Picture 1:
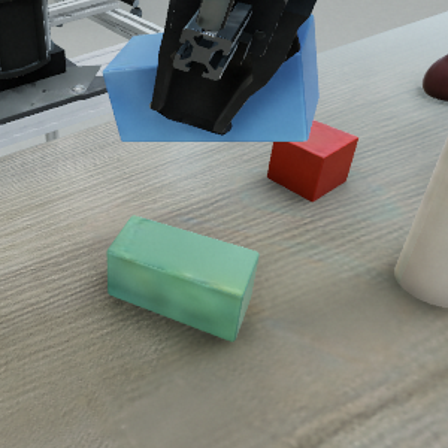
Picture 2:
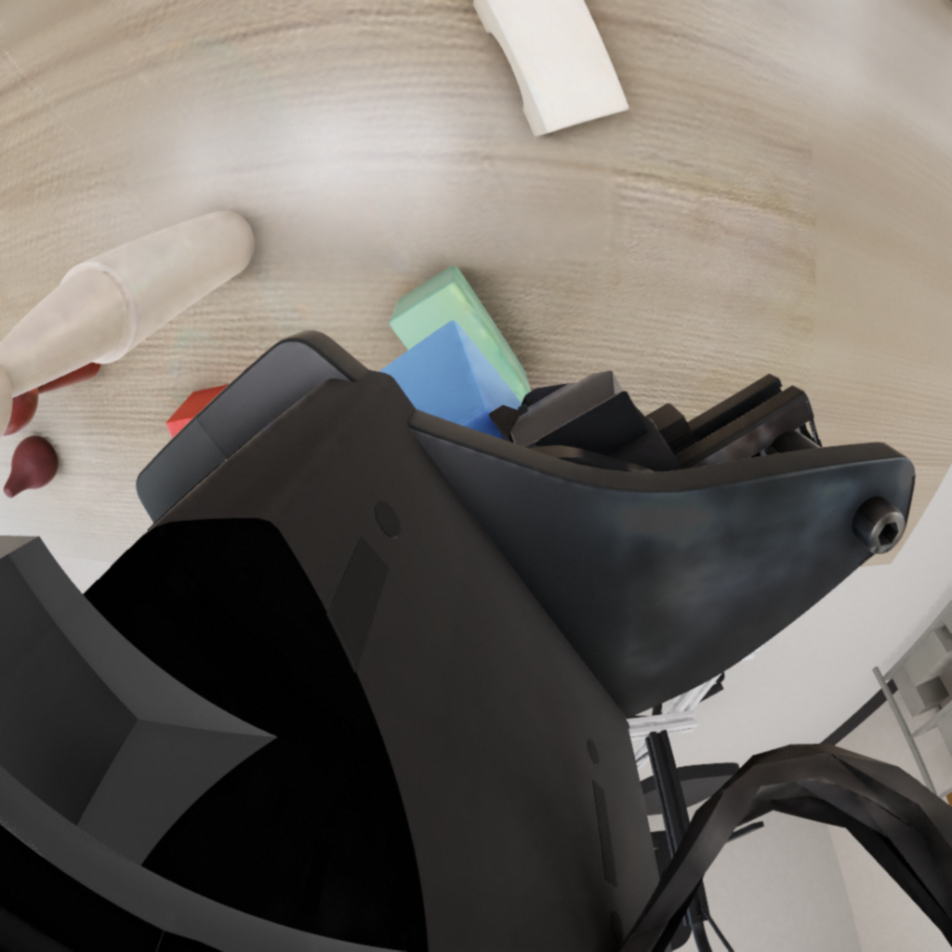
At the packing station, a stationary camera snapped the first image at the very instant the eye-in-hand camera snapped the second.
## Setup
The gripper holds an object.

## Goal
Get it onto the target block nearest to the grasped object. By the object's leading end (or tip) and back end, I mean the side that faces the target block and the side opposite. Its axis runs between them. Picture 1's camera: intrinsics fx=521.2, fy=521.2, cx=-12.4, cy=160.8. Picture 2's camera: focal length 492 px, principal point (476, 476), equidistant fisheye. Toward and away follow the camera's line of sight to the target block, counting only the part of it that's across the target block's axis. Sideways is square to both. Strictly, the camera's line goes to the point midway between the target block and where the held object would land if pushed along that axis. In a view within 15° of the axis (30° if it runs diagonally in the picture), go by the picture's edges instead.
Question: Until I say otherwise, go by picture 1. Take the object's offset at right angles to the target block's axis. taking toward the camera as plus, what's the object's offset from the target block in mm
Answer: +10.7 mm
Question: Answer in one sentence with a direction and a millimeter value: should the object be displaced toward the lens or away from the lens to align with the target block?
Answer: It should be displaced 10.7 mm away from the lens.
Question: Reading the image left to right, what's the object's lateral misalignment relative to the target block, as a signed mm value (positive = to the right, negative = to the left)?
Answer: +7.9 mm
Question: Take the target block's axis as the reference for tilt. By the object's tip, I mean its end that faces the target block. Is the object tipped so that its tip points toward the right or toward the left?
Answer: Its tip points toward the right.
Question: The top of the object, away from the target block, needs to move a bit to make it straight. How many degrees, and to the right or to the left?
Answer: 13° to the right
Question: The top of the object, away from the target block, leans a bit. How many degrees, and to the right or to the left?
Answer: 13° to the left
